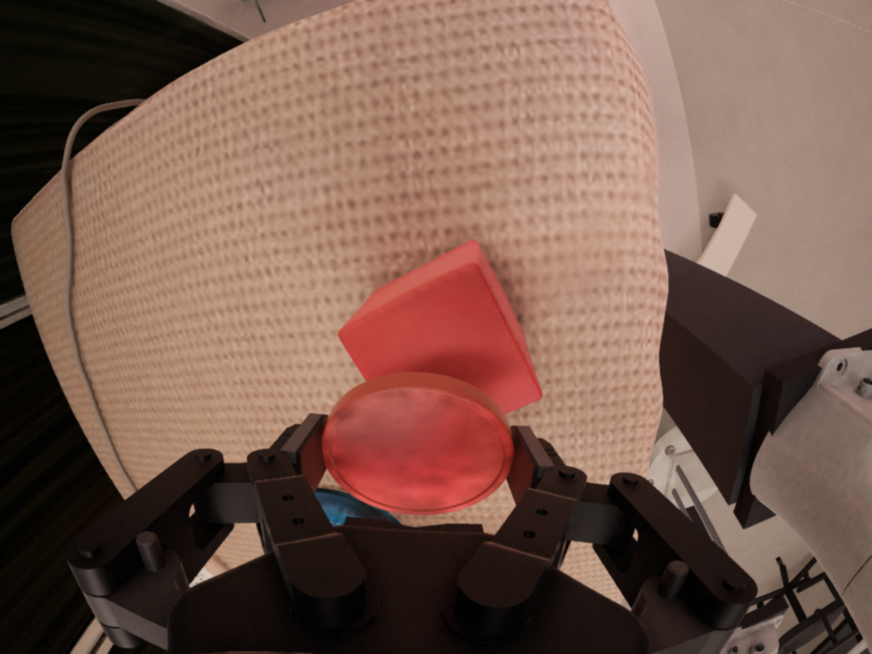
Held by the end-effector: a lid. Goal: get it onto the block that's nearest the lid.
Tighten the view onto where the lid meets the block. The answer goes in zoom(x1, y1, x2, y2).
zoom(140, 190, 600, 650)
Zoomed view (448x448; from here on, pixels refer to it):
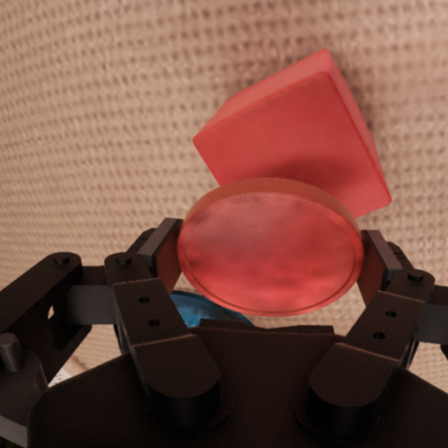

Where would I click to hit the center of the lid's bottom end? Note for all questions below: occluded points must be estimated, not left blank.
[270, 250]

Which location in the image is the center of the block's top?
[292, 172]

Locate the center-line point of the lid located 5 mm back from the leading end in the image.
[270, 259]

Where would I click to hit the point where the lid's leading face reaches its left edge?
[180, 236]

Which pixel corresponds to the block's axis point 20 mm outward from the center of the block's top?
[287, 194]

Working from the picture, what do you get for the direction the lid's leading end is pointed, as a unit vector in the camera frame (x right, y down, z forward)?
[0.01, -0.49, 0.87]

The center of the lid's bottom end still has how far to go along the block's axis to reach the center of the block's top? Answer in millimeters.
39.1 mm

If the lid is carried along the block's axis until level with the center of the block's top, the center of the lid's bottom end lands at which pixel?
[281, 199]

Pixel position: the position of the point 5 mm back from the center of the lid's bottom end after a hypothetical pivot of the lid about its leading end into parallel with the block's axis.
[268, 258]

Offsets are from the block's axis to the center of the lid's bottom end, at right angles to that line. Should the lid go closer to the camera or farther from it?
Closer

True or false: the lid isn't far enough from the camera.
False

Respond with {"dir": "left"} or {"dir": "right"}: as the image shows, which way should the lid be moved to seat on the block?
{"dir": "right"}

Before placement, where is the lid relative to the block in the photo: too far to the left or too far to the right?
It's too far to the left.

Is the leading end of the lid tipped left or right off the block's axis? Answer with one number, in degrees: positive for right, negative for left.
-6.5

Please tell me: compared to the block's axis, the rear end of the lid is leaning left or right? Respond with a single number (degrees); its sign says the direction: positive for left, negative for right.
-6.5

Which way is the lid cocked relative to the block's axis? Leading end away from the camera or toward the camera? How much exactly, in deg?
7.4° toward

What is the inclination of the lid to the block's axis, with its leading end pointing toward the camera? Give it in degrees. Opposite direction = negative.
7.4

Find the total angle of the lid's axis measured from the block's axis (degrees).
9.8
